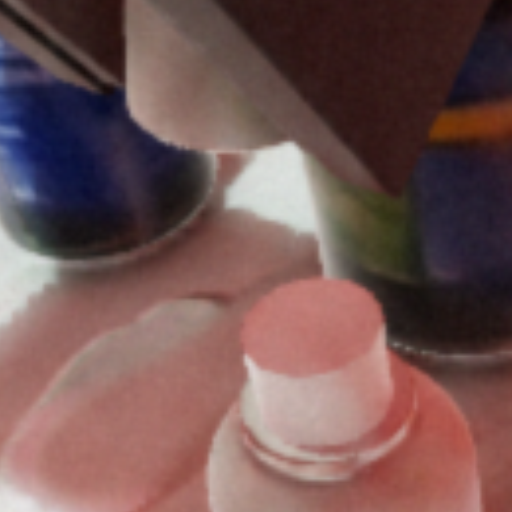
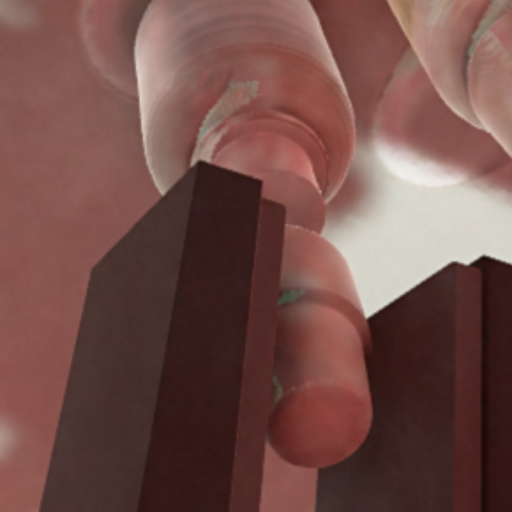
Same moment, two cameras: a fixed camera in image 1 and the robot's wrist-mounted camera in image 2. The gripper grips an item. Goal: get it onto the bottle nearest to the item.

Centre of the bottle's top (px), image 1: [310, 325]
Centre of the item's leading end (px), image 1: [238, 95]
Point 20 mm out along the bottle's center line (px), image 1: [275, 161]
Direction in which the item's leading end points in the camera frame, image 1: [0.04, 0.70, 0.71]
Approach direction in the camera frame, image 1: [0.15, 0.65, 0.75]
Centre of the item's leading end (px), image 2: [266, 302]
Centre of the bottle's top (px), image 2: [270, 219]
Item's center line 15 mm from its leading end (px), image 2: [298, 375]
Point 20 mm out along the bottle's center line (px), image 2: [291, 310]
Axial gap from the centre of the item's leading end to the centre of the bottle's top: 24.2 mm
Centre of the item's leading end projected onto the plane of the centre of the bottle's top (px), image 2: [243, 192]
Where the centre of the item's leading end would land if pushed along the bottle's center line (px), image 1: [284, 296]

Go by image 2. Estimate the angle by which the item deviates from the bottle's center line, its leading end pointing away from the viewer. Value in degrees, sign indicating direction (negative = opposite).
4

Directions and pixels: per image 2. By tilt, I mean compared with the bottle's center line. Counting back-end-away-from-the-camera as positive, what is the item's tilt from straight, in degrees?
-4 degrees

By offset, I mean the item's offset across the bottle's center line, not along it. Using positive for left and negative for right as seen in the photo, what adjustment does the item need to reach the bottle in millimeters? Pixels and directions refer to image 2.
-2.5 mm

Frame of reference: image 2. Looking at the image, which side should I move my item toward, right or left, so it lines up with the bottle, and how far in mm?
Right, 2.5 mm

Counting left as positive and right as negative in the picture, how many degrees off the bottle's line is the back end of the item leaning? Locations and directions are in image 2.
-6°

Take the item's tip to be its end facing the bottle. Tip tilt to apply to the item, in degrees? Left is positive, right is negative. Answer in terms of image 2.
-6°

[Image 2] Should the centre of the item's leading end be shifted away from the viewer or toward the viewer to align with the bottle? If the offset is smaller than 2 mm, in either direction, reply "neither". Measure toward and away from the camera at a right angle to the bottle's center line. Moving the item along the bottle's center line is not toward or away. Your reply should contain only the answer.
Away

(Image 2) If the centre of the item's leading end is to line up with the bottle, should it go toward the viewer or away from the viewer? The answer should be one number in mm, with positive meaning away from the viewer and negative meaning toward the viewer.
4.8
